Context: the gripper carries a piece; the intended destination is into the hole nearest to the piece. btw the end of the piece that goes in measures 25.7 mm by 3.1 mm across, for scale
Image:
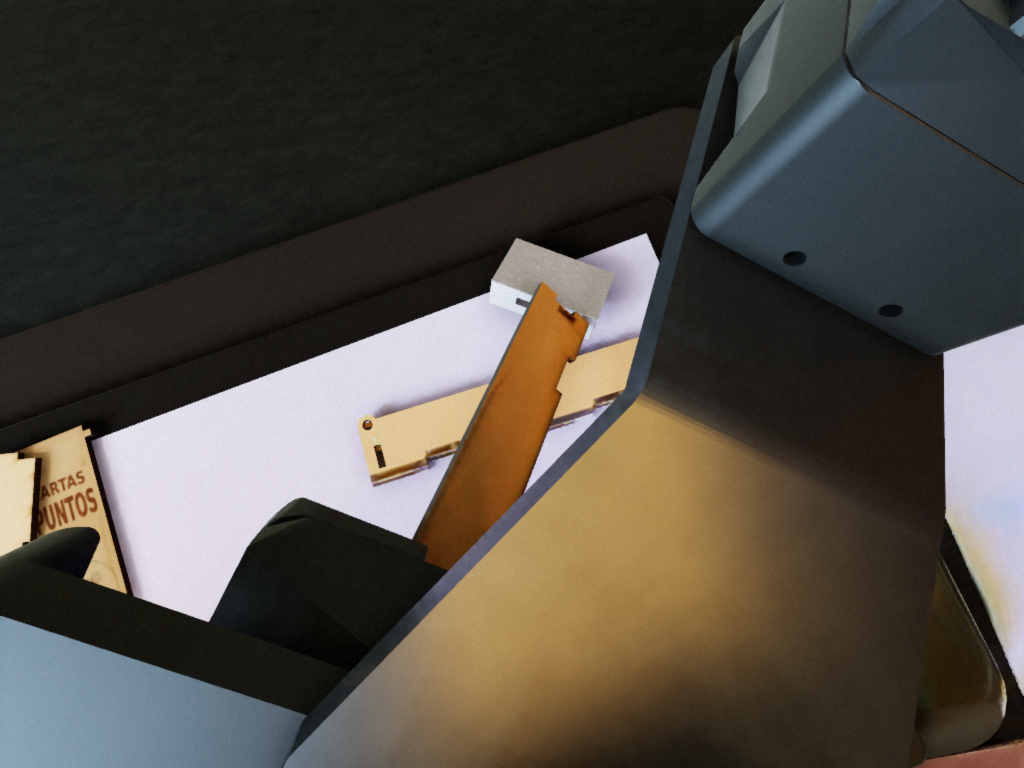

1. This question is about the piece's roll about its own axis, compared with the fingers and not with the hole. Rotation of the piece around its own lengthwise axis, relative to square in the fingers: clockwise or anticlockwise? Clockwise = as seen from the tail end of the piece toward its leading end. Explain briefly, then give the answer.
Across its leading end, its midline runs from (540, 283) to (587, 324)
Square in the fingers, that would run from (535, 288) to (592, 320)
So it's rolled about 16° clockwise
Answer: Clockwise
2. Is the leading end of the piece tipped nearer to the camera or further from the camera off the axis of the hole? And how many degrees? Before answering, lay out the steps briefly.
Leading end at (564, 304)
50 mm back along its center line: (519, 405)
If it were straight, that would be at (520, 402)
The difference has a component of 2.8 px further from the camera
At about 1.63 px/mm, that's 2.8 / 1.63 = 1.7 mm
Its tail end leans asin(1.7 / 50) = 2° that way, so its leading end points nearer to the camera
Answer: 2 degrees nearer
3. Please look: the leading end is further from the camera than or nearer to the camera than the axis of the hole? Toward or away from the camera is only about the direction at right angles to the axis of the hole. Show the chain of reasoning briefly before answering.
Leading end at (564, 304), hole at (545, 311)
Gap along the axis ≈ 2.7 mm
Pushed straight in, it lands at (566, 299)
Its miss has a component of 19.2 px nearer to the camera
Scale that way ≈ 1.78 px/mm
Offset = 19.2 / 1.78 = 10.8 mm
Answer: Nearer
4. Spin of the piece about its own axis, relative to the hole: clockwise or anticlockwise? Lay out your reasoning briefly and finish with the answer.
Across its leading end, its midline runs from (540, 283) to (587, 324)
Matched to the hole, that would run from (533, 292) to (595, 316)
So it's rolled about 29° clockwise
Answer: Clockwise
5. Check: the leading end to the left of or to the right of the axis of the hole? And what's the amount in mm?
5.5 mm right
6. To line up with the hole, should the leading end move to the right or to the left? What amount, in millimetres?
5.5 mm left
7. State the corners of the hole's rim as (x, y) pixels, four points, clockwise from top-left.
(516, 297), (577, 320), (574, 326), (515, 303)
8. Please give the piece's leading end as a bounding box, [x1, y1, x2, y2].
[537, 281, 589, 326]
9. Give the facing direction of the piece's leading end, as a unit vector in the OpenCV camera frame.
[0.35, -0.76, 0.54]
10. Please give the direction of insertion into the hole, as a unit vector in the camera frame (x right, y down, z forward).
[0.35, -0.74, 0.57]
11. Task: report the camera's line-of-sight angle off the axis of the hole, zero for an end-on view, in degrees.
46
